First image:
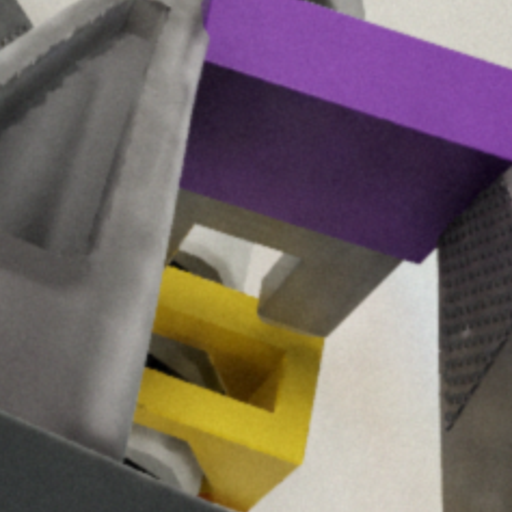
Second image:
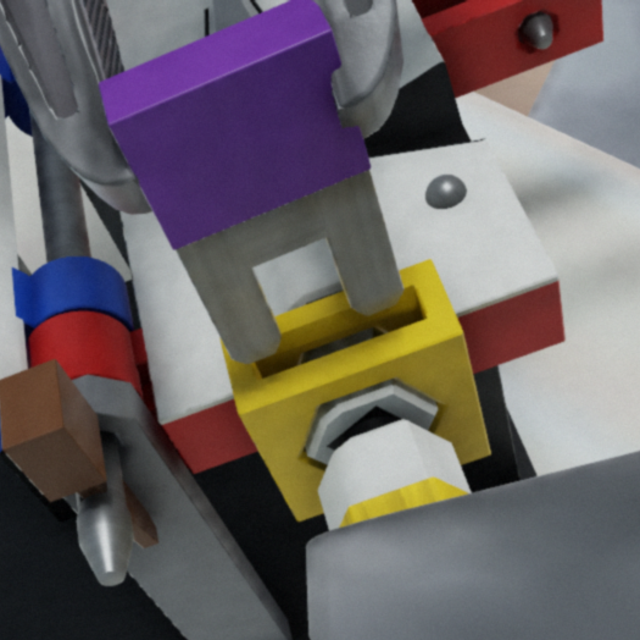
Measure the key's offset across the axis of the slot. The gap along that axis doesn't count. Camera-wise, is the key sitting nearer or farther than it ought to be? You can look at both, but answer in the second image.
nearer

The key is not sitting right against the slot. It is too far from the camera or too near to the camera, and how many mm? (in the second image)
Too near to the camera, by 3.2 mm.

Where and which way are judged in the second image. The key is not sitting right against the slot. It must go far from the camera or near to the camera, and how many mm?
Far from the camera, by 3.2 mm.

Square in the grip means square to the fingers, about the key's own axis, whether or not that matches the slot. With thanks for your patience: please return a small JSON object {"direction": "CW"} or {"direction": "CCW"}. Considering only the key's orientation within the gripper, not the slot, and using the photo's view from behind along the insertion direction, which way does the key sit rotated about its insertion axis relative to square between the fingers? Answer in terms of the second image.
{"direction": "CCW"}

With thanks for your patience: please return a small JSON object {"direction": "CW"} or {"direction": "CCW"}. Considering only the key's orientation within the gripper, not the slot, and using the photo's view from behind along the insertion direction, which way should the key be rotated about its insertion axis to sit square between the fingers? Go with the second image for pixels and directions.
{"direction": "CW"}

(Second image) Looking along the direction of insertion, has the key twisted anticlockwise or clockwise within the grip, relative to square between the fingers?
anticlockwise

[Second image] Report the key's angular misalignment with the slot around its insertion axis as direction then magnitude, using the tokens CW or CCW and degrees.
CCW 2

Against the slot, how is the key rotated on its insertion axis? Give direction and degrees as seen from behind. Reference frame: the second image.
Anticlockwise 2°

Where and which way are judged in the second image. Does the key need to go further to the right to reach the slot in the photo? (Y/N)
Y

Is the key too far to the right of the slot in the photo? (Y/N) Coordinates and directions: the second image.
N
